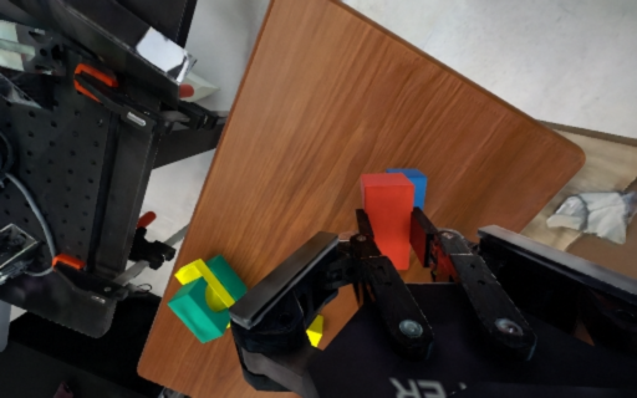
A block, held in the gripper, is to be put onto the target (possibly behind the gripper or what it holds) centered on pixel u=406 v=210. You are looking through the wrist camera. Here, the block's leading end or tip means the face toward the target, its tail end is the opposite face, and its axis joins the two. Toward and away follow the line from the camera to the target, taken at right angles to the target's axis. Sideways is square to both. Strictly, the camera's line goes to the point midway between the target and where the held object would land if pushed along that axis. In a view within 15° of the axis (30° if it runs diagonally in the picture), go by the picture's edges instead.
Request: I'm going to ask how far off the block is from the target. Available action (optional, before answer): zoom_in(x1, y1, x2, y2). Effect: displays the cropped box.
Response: zoom_in(280, 130, 450, 300)
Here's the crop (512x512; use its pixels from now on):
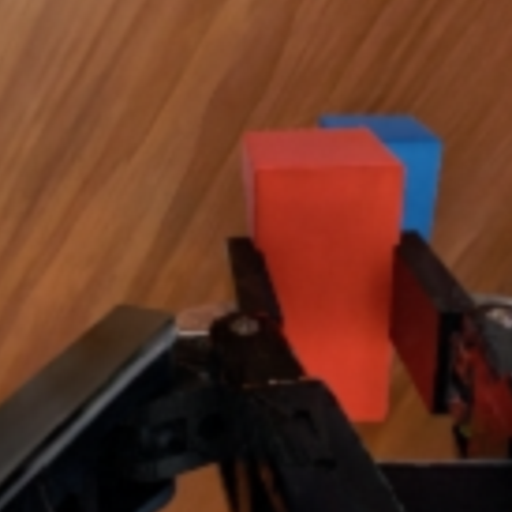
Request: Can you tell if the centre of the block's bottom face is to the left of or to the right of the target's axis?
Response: Left
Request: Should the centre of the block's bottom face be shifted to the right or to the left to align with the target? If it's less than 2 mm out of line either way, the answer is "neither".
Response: Right
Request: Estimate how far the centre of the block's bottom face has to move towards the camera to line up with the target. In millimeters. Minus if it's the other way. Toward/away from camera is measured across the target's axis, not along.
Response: -23
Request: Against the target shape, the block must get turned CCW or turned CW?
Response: CW
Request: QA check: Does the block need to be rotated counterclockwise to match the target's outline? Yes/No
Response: No
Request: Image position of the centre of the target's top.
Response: (379, 242)
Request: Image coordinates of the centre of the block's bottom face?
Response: (301, 247)
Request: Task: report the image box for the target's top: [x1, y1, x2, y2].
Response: [321, 139, 444, 335]
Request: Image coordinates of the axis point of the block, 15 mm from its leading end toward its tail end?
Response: (312, 273)
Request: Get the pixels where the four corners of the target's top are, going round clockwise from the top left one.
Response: (336, 140), (444, 139), (419, 335), (321, 334)
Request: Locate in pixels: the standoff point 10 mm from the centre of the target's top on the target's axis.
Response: (388, 256)
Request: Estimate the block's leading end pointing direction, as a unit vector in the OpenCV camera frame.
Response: [0.06, -0.35, 0.93]
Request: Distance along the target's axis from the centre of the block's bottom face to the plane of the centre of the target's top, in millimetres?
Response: 31 mm
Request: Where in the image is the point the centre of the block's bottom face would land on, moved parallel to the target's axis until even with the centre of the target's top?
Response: (284, 204)
